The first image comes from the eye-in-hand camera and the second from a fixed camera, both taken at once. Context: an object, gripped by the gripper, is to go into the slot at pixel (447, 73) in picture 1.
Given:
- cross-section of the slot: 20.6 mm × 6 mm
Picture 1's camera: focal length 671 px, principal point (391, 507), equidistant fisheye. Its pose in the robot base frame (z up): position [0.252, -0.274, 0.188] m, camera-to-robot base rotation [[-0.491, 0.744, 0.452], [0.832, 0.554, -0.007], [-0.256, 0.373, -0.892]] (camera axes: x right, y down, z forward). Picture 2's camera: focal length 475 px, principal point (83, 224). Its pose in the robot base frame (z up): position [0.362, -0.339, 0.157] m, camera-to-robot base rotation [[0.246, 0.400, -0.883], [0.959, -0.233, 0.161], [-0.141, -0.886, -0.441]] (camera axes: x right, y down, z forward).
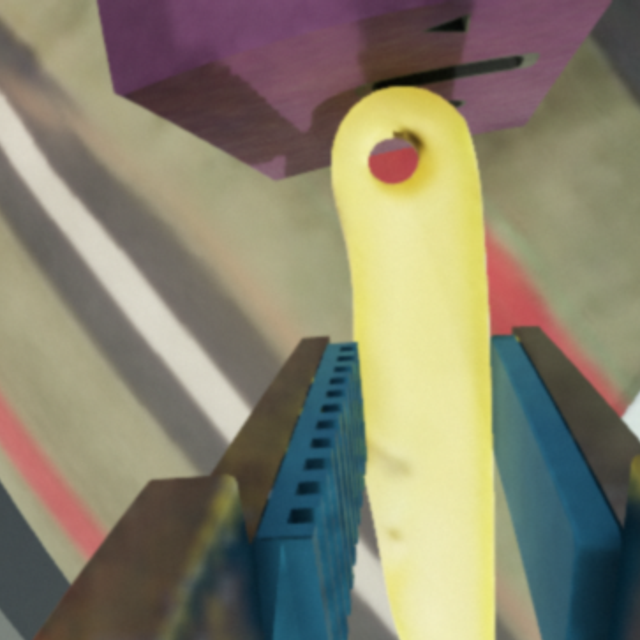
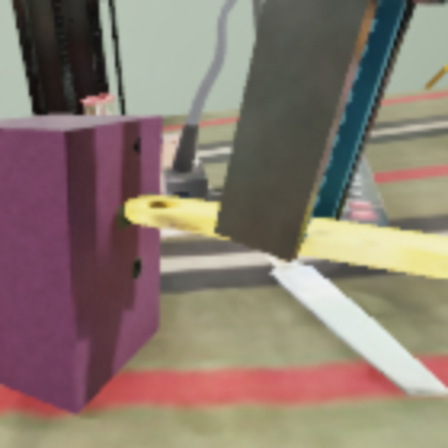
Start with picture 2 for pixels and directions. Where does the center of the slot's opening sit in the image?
(137, 209)
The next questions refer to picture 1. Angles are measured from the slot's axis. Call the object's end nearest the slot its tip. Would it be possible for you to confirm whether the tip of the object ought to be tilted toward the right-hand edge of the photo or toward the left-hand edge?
It ought to be tilted toward the left-hand edge.
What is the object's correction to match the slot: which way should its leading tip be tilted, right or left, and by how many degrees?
Left, 8 degrees
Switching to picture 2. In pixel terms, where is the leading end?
(130, 205)
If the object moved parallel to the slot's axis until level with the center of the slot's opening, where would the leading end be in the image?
(126, 205)
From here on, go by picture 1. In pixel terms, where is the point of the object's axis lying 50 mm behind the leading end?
(431, 457)
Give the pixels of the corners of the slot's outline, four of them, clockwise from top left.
(370, 83), (525, 54), (519, 67), (373, 95)
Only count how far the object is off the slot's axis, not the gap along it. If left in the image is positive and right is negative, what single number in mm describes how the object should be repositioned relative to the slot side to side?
-6.9 mm
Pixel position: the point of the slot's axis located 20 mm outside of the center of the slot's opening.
(482, 212)
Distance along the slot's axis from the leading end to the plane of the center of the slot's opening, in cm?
0.14 cm
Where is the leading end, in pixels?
(396, 88)
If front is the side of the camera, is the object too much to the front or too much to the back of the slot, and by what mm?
Too much to the front, 3.4 mm.
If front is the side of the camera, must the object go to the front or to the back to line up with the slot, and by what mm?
To the back, 3.4 mm.
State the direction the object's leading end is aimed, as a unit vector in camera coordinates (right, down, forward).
[-0.10, -0.94, -0.33]
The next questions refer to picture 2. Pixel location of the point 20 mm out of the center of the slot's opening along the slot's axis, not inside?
(202, 217)
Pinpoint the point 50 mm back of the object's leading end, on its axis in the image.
(322, 236)
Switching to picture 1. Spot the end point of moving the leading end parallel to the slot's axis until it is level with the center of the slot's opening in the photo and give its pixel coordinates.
(394, 78)
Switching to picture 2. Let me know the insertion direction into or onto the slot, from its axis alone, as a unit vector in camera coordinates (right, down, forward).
[-0.84, -0.13, 0.52]
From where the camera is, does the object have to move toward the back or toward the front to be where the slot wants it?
back
